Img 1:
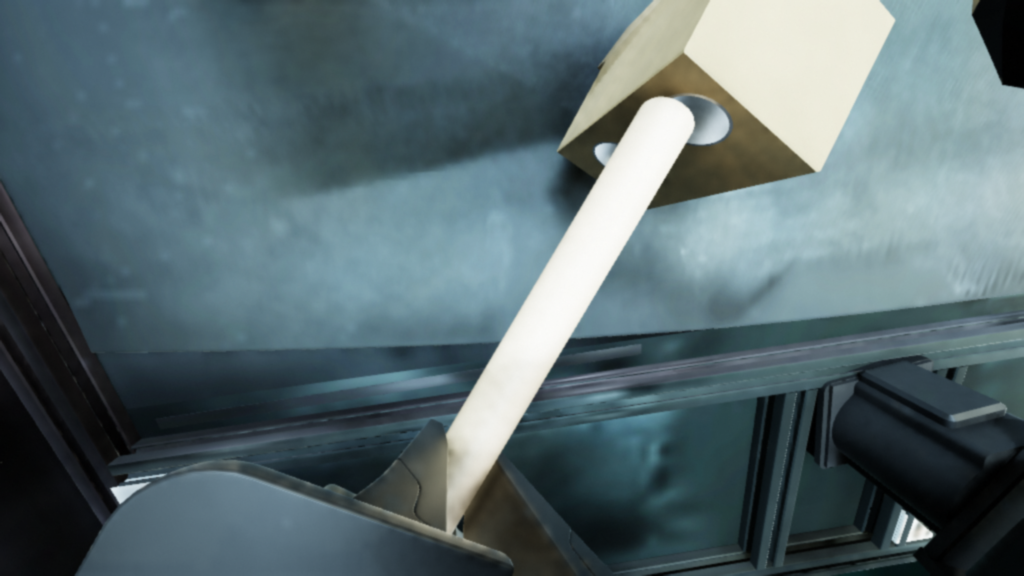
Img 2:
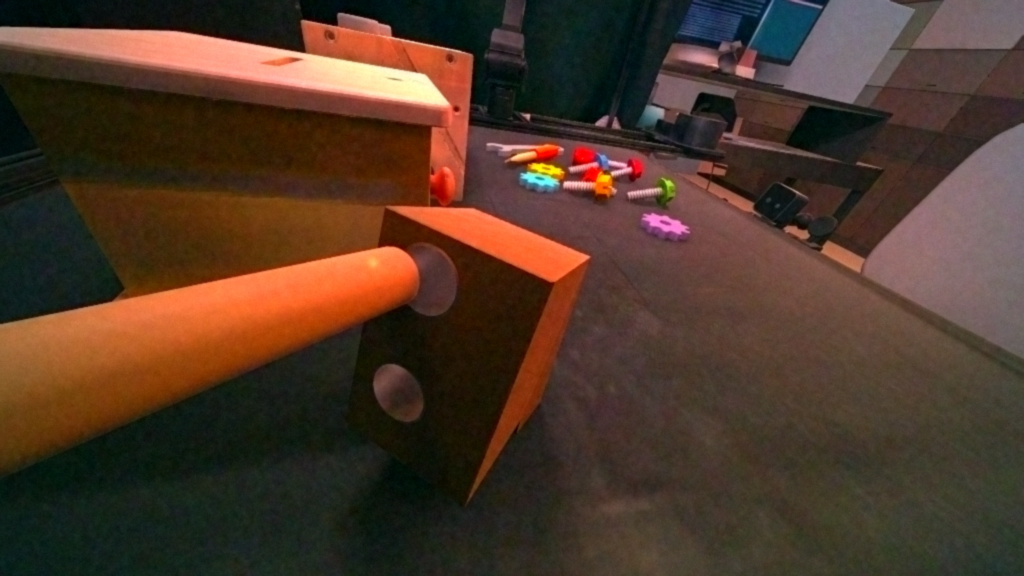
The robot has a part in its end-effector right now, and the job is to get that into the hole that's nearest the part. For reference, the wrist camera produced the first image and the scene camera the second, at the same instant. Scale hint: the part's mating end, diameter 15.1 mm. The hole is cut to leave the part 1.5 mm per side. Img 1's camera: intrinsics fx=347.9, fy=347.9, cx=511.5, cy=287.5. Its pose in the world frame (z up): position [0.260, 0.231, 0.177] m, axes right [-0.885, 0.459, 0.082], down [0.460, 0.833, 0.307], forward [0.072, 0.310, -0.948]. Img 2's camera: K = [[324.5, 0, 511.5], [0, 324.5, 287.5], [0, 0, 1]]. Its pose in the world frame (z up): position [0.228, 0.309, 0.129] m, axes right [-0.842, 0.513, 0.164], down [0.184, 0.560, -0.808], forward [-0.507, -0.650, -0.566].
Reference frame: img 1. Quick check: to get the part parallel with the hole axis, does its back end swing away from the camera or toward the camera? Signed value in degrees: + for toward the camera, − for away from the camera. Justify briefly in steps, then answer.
If it were straight, the part would be seen about 54° from end-on
It's seen about 58° from end-on
Its back end leans 58 - 54 = 4° away from the camera, so its leading end points toward the camera
Final answer: 4
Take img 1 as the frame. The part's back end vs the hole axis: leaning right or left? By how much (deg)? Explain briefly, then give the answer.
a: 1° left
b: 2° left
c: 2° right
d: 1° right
Leading end at [669, 112]
50 mm back along its center line: [573, 280]
If it were straight, that would be at [580, 282]
The difference has a component of 7.8 px left
At about 3.93 px/mm, that's 7.8 / 3.93 = 2.0 mm
Its back end leans asin(2.0 / 50) = 2° that way, so its leading end points right
Final answer: b
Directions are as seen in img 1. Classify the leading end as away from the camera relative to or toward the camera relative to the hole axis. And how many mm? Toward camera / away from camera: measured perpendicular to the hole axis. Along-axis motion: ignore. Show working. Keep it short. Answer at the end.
Img 1: leading end at [669, 112], hole at [691, 121]
Img 2: leading end at [400, 273], hole at [425, 281]
Let g be the gap along the axis, d the offset away from img 1's camera, and s the offset to the right in img 1
s ≈ -6.1 mm
In img 1 it looks -0.3 mm out along the axis: 0.81 g + 0.59 d + 0.02 s = -0.3
In img 2 it looks -3.6 mm across the axis (down is positive): 0.98 d + 0.2 s = -3.6
Solving: g = 1.5 mm, d = -2.4 mm
Final answer: 2.4 mm toward
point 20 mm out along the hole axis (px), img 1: [657, 187]
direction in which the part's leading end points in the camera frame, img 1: [0.50, -0.87, -0.02]
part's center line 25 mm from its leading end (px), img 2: [304, 305]
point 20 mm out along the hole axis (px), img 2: [360, 300]
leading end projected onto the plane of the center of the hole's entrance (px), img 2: [404, 272]
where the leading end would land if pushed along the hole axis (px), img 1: [672, 107]
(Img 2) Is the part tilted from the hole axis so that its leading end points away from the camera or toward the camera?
toward
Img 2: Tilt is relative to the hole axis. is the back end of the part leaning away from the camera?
yes
